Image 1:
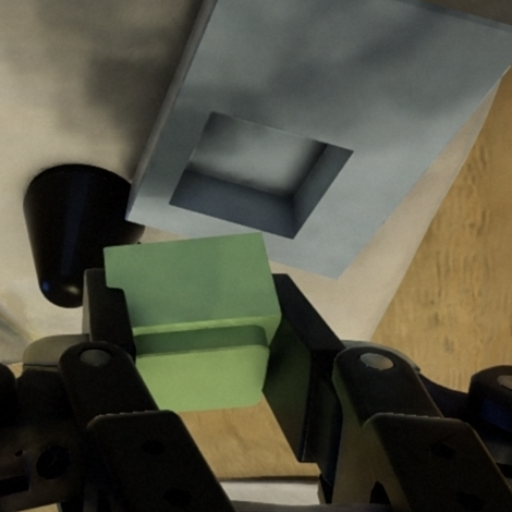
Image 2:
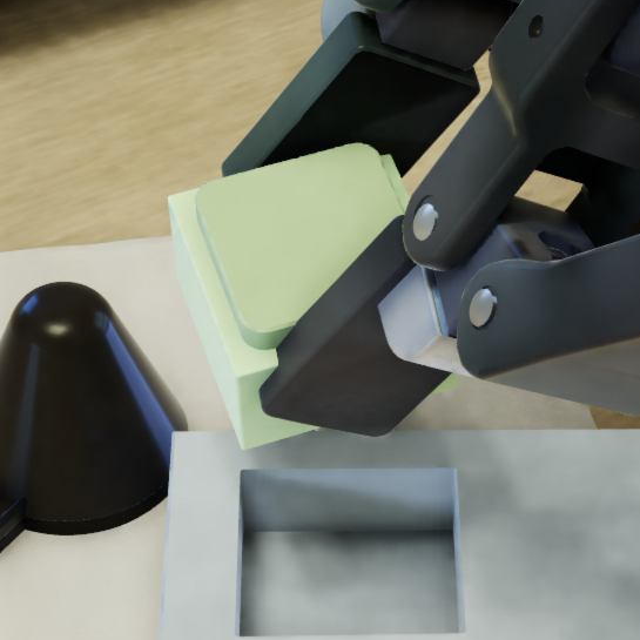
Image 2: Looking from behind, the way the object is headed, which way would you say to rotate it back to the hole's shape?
Clockwise.
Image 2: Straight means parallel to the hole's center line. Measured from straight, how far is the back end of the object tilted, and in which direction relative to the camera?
13.4°, toward the camera
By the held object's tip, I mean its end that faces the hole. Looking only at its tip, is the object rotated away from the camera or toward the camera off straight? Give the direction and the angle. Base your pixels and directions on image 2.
Away from the camera, 13.4°
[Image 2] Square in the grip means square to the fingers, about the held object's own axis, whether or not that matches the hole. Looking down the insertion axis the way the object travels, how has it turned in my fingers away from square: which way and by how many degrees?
Counterclockwise, 9.2 degrees
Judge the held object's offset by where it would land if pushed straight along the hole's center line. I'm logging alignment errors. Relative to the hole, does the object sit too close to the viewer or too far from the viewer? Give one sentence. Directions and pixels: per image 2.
It sits too far from the viewer.
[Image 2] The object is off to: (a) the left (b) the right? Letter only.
a
